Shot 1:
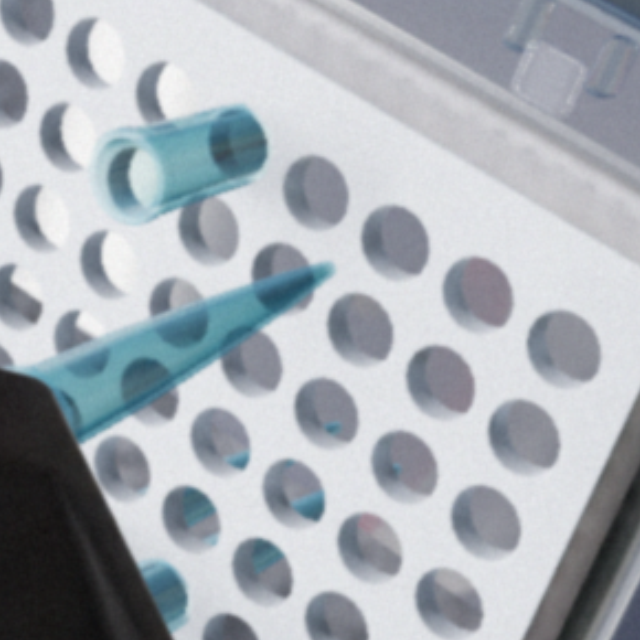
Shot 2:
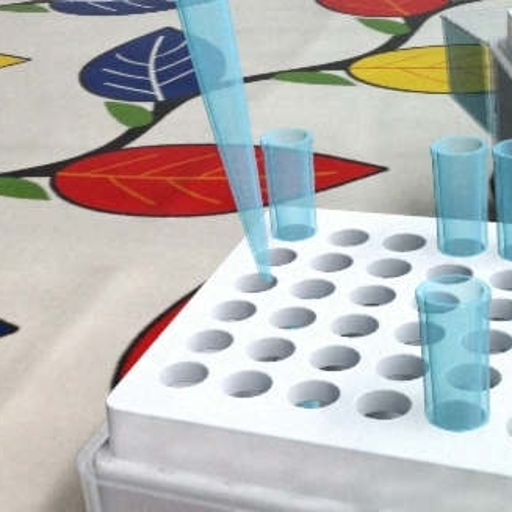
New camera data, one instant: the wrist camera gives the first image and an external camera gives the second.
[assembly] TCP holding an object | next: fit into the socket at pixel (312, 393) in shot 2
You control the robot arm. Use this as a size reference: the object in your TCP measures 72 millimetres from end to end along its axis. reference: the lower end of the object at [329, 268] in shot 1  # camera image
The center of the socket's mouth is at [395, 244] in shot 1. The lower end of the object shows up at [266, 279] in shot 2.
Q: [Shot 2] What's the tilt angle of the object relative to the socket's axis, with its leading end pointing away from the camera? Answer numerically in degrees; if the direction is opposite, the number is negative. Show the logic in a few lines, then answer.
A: Leading end at [266, 279]
30 mm back along its center line: [220, 80]
If it were straight, that would be at [249, 75]
The difference has a component of 0.1 px farther from the camera
At about 2.28 px/mm, that's 0.1 / 2.28 = 0.0 mm
Its back end leans asin(0.0 / 30) = 0° that way
=> 0
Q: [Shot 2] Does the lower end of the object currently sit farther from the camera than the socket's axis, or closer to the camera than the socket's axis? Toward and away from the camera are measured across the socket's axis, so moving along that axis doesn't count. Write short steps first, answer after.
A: Shot 2: leading end at [266, 279], socket at [312, 393]
Shot 1: leading end at [329, 268], socket at [395, 244]
Let g be the gap along the axis, d the offset away from shot 2's camera, and s the offset to the right in shot 2
s ≈ -5.2 mm
In shot 2 it looks 15.9 mm out along the axis: 0.85 g + 0.53 d + 0.01 s = 15.9
In shot 1 it looks 0.1 mm across the axis (down is positive): 0.9 d - 0.44 s = 0.1
Solving: g = 20.3 mm, d = -2.4 mm
=> Closer
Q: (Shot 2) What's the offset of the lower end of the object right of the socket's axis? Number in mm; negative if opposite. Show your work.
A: Leading end at [266, 279], socket at [312, 393]
Gap along the axis ≈ 20.3 mm
Pushed straight in, it lands at [277, 403]
Its miss has a component of 35.5 px left
Scale that way ≈ 6.89 px/mm
Offset = 35.5 / 6.89 = 5.2 mm
=> -5.2
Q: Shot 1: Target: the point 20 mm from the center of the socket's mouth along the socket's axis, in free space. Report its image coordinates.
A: [284, 284]
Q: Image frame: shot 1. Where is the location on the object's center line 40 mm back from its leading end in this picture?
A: [107, 379]
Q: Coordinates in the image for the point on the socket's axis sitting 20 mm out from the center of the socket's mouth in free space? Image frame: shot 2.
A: [303, 271]
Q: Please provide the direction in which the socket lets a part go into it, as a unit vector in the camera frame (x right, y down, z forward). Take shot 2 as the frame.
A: [0.12, 0.92, 0.36]
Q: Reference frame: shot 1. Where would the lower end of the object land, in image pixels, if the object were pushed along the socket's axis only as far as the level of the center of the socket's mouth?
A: [440, 228]
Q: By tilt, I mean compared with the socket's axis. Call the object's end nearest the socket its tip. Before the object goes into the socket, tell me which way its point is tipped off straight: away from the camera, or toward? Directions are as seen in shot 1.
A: Away
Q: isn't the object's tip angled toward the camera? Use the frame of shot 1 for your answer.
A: no
